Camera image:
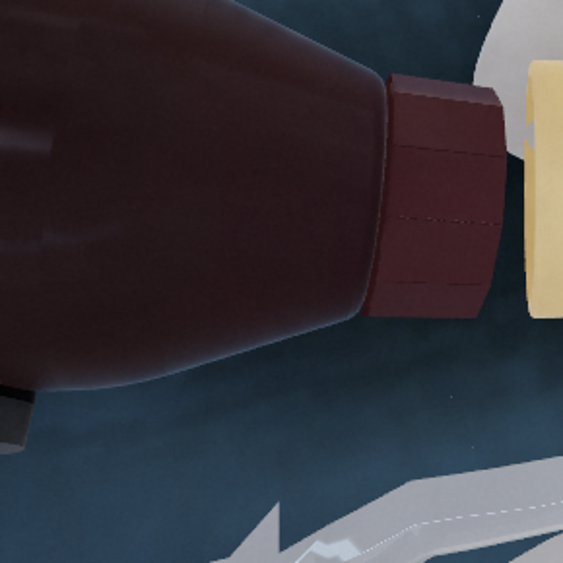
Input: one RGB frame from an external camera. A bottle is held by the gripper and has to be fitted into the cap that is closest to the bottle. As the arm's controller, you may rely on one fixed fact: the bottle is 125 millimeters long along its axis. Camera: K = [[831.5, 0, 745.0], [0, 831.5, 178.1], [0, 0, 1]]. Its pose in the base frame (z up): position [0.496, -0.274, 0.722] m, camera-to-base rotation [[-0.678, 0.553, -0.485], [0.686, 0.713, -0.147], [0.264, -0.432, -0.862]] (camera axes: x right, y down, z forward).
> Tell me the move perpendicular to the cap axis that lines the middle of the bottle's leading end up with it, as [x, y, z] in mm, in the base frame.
[-2.3, -2.9, -2.4]
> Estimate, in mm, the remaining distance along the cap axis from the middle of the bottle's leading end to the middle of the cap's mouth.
8.1 mm
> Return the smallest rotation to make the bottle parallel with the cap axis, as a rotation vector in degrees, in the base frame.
[8, 10, 0]
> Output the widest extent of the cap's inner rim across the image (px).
232
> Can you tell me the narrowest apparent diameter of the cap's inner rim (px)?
11
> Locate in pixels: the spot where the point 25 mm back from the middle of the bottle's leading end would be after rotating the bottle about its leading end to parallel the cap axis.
[305, 205]
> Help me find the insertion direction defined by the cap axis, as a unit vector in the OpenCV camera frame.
[0.96, 0.00, 0.29]
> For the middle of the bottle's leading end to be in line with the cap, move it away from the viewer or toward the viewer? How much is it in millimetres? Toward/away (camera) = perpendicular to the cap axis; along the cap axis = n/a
Hard to tell from this view: probably between 10.0 mm toward and 19.0 mm away. I'd look again from closer, or from another side.
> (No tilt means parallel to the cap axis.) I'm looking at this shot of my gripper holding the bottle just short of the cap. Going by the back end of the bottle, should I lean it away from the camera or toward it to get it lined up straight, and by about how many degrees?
Away from the camera, 12°
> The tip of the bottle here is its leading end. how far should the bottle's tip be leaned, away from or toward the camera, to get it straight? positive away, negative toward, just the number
-12°
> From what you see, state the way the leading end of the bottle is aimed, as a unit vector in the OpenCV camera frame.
[0.87, 0.10, 0.48]
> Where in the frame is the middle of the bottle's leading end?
[478, 203]
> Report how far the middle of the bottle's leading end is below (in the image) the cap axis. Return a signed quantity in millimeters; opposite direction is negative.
2.4
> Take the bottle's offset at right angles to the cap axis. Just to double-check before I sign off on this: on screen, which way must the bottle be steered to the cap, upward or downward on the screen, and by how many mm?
Upward, 2.4 mm
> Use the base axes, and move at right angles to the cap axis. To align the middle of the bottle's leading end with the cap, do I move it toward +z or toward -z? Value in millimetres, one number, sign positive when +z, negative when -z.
-2.4
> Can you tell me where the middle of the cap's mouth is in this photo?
[529, 189]
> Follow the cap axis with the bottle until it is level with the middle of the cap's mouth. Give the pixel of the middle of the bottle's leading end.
[530, 203]
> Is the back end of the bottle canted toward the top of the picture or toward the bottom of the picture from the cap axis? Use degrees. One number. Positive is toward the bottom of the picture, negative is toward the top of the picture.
-5
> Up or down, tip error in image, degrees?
Down 5°
